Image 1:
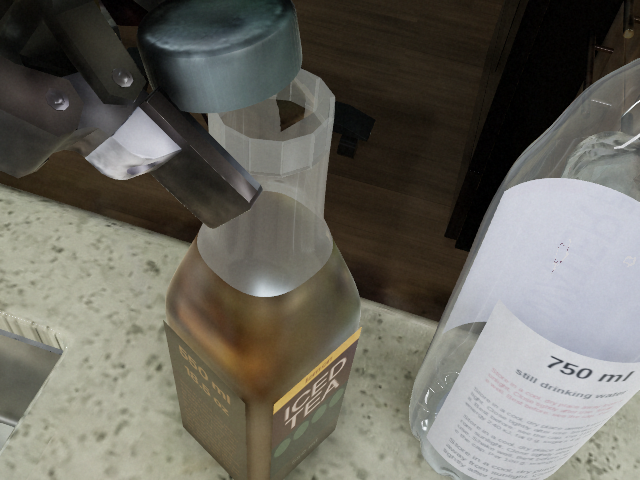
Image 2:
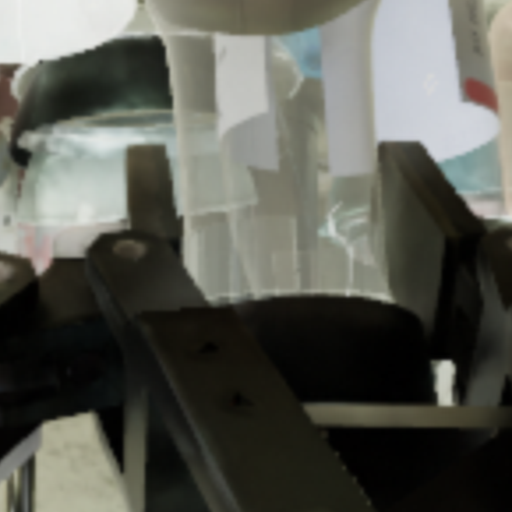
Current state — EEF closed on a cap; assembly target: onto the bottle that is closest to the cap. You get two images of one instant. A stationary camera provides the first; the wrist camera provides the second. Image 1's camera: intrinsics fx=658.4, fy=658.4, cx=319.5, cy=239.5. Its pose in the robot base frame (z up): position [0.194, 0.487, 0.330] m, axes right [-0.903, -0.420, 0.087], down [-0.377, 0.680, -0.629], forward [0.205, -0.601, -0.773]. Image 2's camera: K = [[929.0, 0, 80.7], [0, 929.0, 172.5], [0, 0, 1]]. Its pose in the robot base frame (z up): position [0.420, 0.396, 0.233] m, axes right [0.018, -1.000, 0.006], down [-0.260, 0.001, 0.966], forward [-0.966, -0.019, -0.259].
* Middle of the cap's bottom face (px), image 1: [226, 69]
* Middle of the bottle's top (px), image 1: [272, 101]
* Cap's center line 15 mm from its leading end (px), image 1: [213, 17]
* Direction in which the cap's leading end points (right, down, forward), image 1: [0.12, 0.69, 0.71]
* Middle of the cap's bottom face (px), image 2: [291, 339]
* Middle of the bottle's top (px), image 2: [286, 303]
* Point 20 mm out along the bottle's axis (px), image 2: [293, 421]
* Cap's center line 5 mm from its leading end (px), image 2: [294, 369]
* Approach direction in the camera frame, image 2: [-0.01, -0.97, 0.26]
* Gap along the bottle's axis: 7.3 mm
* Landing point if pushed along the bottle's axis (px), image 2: [288, 293]
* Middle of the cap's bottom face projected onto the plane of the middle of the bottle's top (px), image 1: [227, 91]
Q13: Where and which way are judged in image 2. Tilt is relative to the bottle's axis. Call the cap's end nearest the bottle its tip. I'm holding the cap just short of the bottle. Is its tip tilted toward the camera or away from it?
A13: Away from the camera.
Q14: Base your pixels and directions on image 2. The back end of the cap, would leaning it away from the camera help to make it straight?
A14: Yes
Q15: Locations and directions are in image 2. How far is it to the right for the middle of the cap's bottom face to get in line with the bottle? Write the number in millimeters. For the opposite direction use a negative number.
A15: -0.5
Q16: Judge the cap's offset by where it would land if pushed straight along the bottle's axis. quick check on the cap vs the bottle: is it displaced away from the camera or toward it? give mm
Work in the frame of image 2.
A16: toward the camera, 12.9 mm
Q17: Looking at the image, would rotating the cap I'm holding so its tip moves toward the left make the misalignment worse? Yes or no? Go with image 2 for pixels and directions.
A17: Yes
